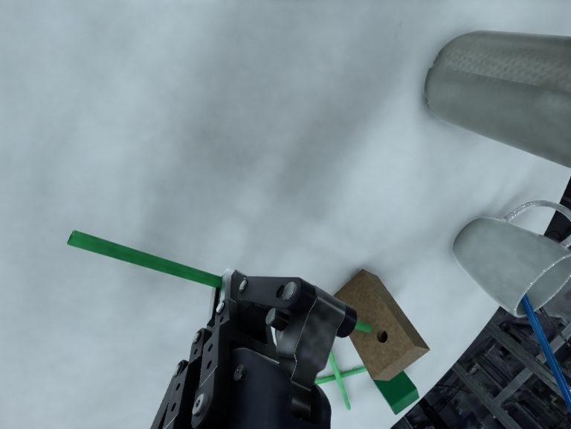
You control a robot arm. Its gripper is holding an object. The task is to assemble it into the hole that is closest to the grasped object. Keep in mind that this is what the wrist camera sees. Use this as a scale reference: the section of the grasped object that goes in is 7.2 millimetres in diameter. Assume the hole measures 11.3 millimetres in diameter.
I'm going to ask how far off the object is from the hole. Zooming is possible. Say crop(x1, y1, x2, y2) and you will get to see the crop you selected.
crop(330, 280, 430, 380)
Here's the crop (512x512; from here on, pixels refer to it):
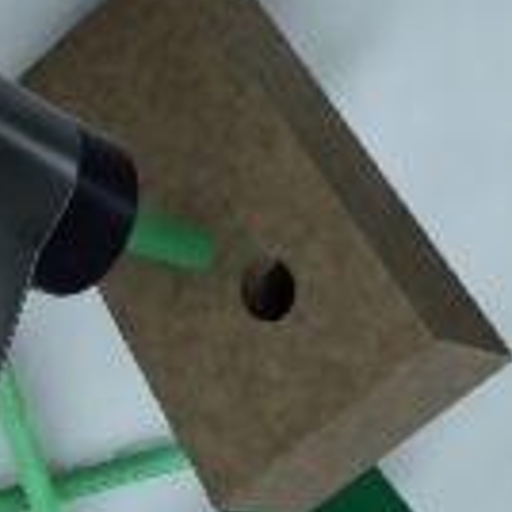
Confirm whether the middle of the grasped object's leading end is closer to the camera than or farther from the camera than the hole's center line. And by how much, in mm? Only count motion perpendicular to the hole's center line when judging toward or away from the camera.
9 mm farther
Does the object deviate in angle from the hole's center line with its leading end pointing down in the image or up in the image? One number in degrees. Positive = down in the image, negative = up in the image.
+1
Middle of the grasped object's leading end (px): (198, 249)
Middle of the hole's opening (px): (267, 288)
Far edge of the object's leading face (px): (181, 244)
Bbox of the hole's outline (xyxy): [239, 255, 296, 322]
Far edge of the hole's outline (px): (239, 281)
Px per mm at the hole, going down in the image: 5.8
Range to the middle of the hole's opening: 33.1 cm
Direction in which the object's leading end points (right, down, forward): [0.70, 0.38, 0.60]
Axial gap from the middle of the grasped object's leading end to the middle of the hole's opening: 10 mm
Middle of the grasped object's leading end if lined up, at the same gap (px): (239, 281)
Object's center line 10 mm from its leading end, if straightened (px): (168, 241)
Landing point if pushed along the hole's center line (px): (226, 256)
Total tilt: 1 degree
